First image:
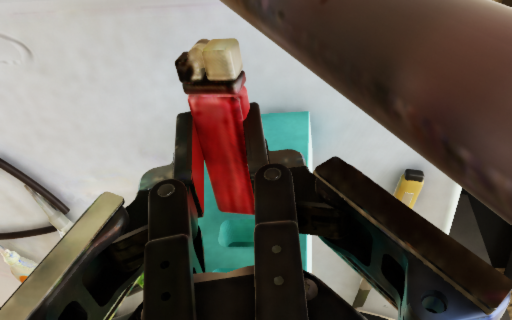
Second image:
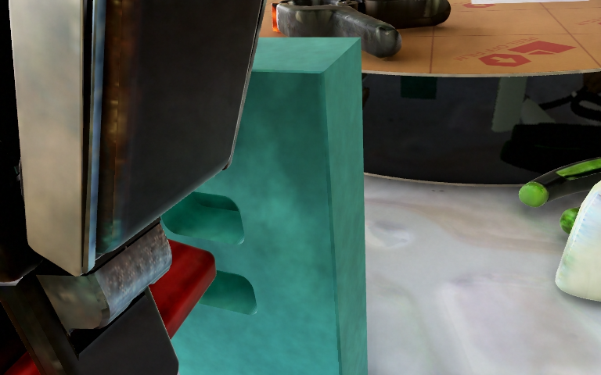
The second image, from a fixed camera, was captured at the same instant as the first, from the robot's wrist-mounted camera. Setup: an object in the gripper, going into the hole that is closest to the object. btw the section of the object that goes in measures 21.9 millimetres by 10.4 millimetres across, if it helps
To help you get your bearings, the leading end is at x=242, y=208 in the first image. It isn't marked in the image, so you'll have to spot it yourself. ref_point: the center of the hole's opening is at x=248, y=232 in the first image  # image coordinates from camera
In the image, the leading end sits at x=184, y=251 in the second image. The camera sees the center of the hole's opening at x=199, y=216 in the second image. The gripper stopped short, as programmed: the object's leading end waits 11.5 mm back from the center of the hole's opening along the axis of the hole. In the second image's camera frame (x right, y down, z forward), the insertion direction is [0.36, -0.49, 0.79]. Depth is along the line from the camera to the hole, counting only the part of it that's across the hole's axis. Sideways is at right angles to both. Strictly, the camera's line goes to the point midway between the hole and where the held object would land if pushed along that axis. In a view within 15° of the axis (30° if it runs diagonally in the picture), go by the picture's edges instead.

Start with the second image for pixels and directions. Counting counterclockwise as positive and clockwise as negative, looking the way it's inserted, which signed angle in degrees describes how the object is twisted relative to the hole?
-10°

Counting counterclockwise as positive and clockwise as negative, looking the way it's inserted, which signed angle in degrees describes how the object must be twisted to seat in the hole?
10°

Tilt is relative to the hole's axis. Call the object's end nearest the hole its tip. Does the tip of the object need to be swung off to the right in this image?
Yes.

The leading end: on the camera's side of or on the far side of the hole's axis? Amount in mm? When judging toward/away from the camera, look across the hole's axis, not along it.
1.7 mm to the far side

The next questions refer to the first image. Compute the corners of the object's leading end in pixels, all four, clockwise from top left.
x=224, y=200, x=267, y=203, x=262, y=218, x=217, y=214

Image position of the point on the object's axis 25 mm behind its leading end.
x=232, y=164

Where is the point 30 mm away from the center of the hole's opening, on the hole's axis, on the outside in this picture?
x=238, y=184

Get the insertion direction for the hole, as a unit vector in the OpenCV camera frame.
[0.14, 0.76, 0.63]

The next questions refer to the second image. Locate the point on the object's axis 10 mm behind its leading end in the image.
x=163, y=277

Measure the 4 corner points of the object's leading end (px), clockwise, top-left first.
x=148, y=228, x=217, y=249, x=219, y=274, x=152, y=253

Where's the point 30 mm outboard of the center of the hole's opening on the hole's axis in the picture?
x=132, y=284

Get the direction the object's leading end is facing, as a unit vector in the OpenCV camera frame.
[0.33, -0.55, 0.77]

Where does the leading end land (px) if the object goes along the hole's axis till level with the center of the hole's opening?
x=206, y=227

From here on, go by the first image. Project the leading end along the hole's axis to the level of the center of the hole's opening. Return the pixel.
x=246, y=226

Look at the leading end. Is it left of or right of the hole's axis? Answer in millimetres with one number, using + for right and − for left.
-0.3
